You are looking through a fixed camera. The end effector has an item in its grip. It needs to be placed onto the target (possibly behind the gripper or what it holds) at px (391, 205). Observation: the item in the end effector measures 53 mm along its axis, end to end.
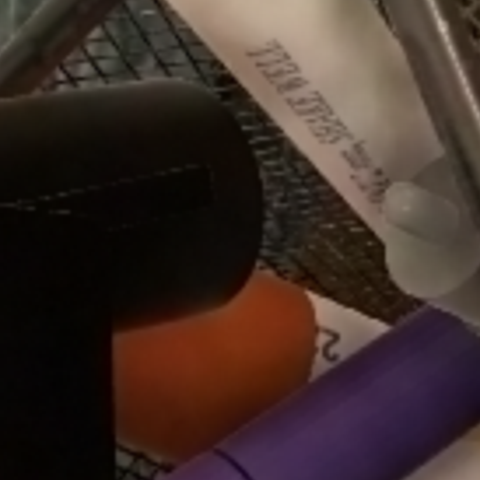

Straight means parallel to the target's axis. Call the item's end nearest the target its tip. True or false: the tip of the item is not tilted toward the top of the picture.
False
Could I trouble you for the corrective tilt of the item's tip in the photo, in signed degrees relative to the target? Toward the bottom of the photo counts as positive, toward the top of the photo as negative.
+8°
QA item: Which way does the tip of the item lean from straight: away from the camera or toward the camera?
The tip leans 4° away from the camera.
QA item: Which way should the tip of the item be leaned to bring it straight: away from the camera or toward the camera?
The tip should be leaned 4° toward the camera.
